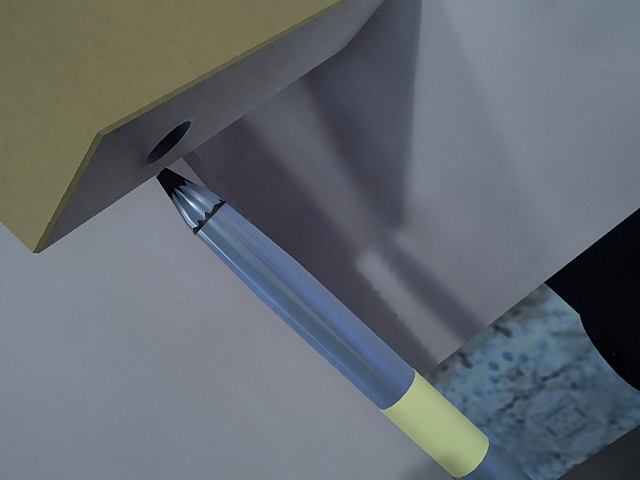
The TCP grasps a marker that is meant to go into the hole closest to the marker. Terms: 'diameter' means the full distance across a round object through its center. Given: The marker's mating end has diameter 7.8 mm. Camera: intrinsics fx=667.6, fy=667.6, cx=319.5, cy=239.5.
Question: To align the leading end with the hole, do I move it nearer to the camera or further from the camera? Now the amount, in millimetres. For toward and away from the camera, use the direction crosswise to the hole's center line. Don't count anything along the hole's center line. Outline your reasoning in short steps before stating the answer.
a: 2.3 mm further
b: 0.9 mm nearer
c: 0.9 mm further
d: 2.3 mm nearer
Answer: Leading end at (161, 172), hole at (168, 143)
Gap along the axis ≈ 2.0 mm
Pushed straight in, it lands at (151, 163)
Its miss has a component of 3.2 px further from the camera
Scale that way ≈ 1.38 px/mm
Offset = 3.2 / 1.38 = 2.3 mm
=> d
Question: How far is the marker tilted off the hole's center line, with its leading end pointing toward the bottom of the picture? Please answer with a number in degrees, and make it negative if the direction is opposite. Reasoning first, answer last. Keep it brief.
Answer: Leading end at (161, 172)
50 mm back along its center line: (390, 383)
If it were straight, that would be at (386, 397)
The difference has a component of 12.5 px toward the top of the picture
At about 6.23 px/mm, that's 12.5 / 6.23 = 2.0 mm
Its tail end leans asin(2.0 / 50) = 2° that way, so its leading end points toward the bottom of the picture
=> 2
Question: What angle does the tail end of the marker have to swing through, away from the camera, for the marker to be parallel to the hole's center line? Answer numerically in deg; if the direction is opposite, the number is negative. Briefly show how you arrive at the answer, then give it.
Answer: Leading end at (161, 172)
50 mm back along its center line: (390, 383)
If it were straight, that would be at (386, 397)
The difference has a component of 5.9 px further from the camera
At about 1.74 px/mm, that's 5.9 / 1.74 = 3.4 mm
Its tail end leans asin(3.4 / 50) = 4° that way, so its leading end points nearer to the camera
=> -4
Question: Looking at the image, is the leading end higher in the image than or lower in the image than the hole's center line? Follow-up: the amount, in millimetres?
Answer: 4.0 mm lower
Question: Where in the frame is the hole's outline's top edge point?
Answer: (190, 121)
